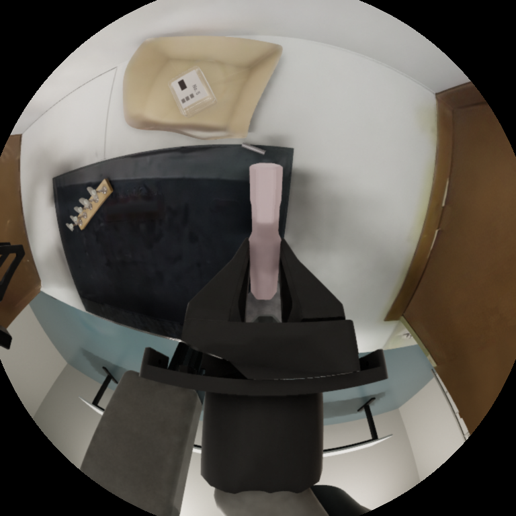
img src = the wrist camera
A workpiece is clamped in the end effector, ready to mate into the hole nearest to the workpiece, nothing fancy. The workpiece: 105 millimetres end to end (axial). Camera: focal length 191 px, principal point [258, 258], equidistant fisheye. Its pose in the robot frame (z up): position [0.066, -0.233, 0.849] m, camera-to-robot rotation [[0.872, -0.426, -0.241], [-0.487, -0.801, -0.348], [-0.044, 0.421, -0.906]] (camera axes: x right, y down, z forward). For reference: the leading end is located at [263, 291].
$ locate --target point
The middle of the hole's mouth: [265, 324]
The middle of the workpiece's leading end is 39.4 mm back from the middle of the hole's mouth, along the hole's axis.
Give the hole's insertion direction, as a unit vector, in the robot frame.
[-0.45, -0.89, 0.00]
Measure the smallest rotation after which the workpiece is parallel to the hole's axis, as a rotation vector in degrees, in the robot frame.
[-11, 6, 3]
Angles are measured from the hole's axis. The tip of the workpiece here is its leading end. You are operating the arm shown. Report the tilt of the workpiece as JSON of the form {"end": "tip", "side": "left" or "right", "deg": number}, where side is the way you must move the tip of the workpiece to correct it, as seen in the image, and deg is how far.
{"end": "tip", "side": "right", "deg": 2.4}
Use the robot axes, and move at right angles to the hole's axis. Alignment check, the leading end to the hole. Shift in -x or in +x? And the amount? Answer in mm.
+x, 0.3 mm
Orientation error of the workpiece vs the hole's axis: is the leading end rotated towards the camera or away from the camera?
Away
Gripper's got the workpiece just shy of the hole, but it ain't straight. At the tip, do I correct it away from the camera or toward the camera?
Toward
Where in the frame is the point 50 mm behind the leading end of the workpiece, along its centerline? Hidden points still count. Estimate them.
[264, 243]
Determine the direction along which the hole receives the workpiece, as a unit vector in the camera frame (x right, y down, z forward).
[0.05, 0.91, 0.42]
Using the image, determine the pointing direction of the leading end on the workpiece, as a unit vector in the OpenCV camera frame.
[0.00, 0.79, 0.61]
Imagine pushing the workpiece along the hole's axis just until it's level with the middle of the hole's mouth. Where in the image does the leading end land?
[264, 323]
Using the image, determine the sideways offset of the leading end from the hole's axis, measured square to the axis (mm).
0.3 mm
